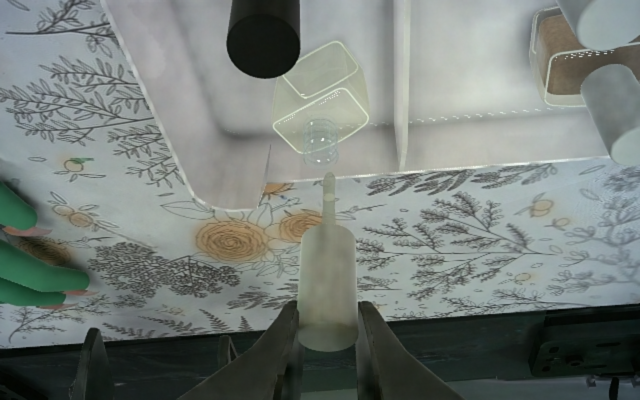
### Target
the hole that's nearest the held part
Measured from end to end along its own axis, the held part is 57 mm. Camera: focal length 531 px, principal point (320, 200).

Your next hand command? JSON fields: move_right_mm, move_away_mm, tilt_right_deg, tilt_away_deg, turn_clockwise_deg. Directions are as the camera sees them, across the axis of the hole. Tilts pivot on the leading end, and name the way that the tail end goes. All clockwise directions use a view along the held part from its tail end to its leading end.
{"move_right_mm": -2.7, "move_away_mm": -2.7, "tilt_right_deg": 1, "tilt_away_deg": 4, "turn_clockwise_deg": 0}

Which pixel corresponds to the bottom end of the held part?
(329, 174)

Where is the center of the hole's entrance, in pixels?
(320, 159)

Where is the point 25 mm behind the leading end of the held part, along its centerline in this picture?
(328, 235)

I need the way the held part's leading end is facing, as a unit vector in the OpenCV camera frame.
[0.02, -0.73, 0.68]

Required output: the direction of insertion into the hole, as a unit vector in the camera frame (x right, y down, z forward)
[0.00, -0.77, 0.63]

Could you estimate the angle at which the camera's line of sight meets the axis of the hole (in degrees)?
46

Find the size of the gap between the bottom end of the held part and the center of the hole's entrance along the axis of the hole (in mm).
4.0

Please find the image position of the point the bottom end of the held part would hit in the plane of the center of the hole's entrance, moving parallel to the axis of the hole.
(329, 165)

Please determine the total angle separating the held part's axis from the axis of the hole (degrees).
4
